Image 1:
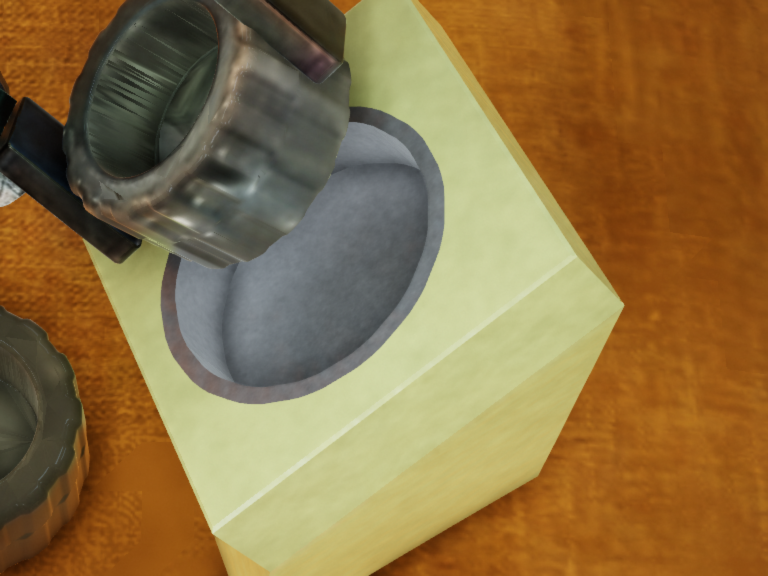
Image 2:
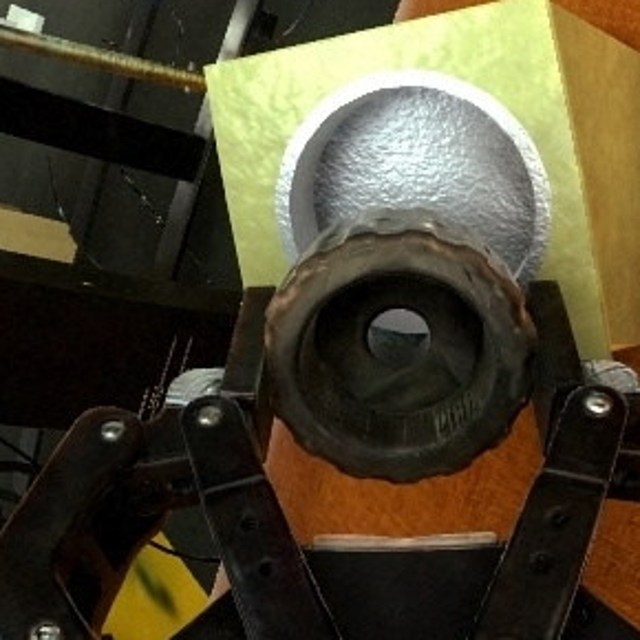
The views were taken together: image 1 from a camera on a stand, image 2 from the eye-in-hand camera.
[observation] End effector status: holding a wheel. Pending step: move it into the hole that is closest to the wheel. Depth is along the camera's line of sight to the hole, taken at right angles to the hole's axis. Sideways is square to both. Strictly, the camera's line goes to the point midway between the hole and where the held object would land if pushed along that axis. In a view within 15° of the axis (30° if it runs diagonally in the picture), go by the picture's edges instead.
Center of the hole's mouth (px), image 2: [407, 212]
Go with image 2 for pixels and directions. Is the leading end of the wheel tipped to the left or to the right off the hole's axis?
Left
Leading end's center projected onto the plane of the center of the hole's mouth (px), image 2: [407, 313]
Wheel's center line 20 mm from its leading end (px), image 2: [398, 351]
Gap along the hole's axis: 9 mm
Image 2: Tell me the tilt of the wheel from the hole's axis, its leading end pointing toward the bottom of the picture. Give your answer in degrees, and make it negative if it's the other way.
0
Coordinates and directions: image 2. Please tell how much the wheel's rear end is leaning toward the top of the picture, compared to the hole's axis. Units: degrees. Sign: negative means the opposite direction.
0
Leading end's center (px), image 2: [399, 323]
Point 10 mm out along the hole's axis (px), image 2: [398, 219]
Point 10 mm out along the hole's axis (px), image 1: [273, 229]
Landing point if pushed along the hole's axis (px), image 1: [274, 160]
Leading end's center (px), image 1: [253, 141]
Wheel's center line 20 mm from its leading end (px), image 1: [186, 106]
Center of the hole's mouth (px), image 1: [298, 251]
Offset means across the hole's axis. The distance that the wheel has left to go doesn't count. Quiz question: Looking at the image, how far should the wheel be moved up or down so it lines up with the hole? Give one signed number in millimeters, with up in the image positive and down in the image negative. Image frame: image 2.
+27 mm
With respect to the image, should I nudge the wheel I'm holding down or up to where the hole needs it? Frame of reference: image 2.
up
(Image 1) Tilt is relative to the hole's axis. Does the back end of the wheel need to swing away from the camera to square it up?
No
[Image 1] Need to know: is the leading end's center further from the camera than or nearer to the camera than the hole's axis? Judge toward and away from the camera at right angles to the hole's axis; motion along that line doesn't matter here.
Further
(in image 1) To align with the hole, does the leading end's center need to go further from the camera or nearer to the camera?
Nearer
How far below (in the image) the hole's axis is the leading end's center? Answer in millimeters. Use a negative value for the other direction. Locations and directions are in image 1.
-11
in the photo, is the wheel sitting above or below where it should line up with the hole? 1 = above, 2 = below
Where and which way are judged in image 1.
1
